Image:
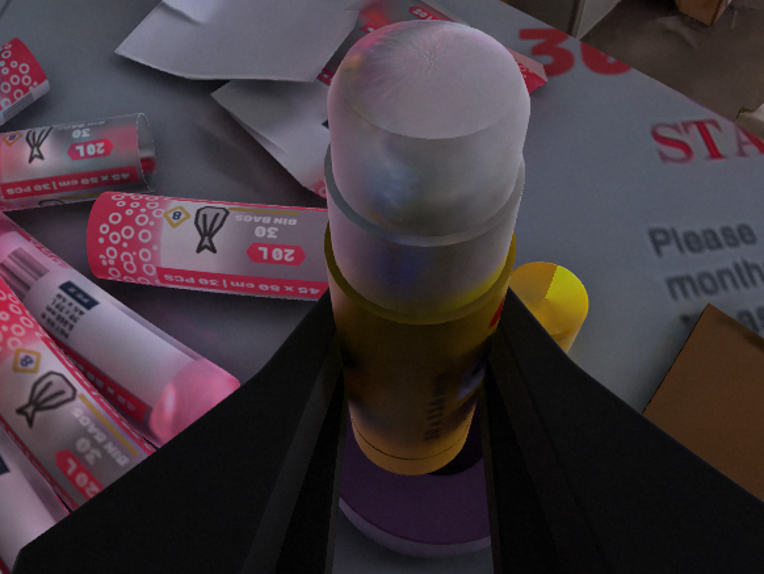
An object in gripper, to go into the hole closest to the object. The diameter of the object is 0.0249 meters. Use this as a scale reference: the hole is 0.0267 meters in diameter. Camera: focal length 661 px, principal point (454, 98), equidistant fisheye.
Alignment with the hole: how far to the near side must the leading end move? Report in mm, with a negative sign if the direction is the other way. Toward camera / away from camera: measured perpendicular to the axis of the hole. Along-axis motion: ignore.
-8.6
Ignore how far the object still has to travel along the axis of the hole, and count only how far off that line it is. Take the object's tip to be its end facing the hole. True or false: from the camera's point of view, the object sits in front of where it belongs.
True
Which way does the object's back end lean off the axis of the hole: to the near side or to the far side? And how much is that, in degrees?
1° to the far side
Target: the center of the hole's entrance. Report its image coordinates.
(440, 425)
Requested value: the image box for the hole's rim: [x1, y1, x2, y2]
[388, 378, 493, 475]
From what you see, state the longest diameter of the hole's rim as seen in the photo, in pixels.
106
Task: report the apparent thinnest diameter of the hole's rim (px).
97
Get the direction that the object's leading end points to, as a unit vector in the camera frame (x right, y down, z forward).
[-0.07, 0.74, 0.67]
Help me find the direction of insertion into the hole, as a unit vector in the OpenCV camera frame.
[-0.08, 0.73, 0.68]
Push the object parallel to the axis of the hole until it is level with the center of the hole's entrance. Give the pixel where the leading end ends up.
(408, 453)
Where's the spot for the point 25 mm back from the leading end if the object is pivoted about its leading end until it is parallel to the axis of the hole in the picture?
(414, 376)
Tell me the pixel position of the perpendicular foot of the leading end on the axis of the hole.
(448, 390)
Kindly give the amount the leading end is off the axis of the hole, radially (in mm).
11.0
